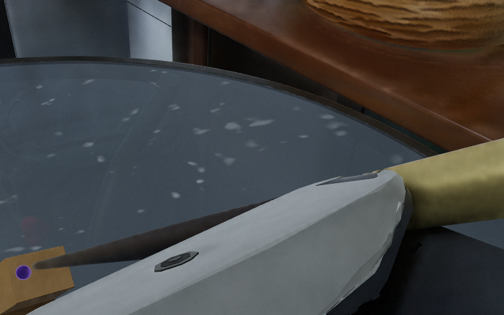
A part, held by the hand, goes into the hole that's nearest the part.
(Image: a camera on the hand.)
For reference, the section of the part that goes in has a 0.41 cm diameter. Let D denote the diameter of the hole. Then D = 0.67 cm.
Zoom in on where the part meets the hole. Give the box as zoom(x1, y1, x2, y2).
zoom(0, 210, 100, 310)
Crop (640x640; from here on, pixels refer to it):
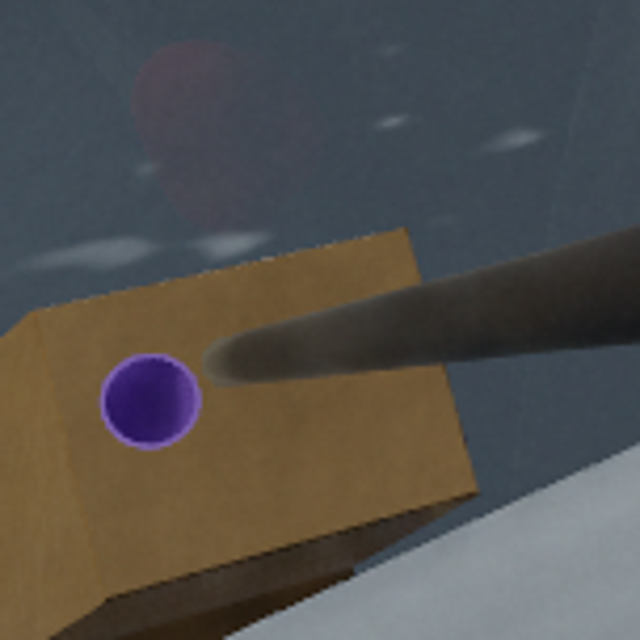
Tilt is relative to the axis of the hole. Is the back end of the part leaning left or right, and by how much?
Left, 2°
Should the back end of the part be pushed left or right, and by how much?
Right, 2°
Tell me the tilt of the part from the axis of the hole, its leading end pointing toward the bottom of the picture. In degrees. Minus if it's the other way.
-12
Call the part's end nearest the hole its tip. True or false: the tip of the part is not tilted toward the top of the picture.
False
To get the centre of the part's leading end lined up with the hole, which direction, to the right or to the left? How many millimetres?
right, 1.7 mm
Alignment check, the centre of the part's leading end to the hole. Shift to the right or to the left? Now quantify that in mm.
right, 1.7 mm
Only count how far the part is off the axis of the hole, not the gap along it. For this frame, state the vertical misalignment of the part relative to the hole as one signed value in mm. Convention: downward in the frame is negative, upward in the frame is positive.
-3.6 mm
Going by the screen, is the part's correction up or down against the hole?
The correction is up on the screen.
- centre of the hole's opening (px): (150,400)
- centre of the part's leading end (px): (224,362)
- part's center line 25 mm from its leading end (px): (317,344)
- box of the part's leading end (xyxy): [197, 336, 251, 387]
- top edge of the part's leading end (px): (231,337)
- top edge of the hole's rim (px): (160,359)
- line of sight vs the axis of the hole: 21°
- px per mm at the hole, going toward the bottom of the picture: 12.8
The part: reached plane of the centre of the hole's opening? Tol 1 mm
no
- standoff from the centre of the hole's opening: 24.2 mm
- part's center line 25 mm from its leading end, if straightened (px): (351,267)
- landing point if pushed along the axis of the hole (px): (118,441)
